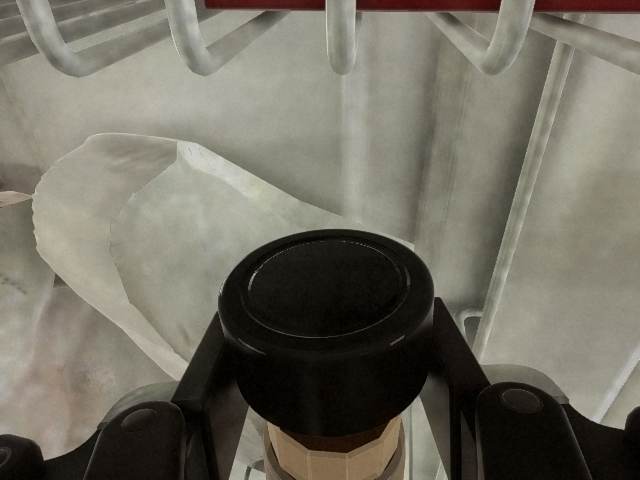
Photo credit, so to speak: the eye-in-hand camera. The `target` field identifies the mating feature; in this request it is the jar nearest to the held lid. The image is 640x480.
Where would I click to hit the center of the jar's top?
(333,391)
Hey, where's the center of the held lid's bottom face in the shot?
(331,350)
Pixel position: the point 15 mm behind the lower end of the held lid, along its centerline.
(326,298)
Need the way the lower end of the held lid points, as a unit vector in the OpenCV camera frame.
[0.08, 0.86, 0.50]
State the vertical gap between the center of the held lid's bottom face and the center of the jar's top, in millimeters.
25
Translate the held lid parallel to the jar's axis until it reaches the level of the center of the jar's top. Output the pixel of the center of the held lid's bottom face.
(331,414)
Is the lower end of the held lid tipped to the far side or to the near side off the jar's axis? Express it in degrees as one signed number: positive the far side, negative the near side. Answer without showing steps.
-3
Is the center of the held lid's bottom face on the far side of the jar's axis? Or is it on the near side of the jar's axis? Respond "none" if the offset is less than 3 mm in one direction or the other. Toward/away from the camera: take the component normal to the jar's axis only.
near side
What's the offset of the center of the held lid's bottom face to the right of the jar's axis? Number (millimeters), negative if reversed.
-1
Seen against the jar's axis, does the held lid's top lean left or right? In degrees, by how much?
4 deg left
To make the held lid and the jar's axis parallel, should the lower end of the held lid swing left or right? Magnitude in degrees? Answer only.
4 deg left
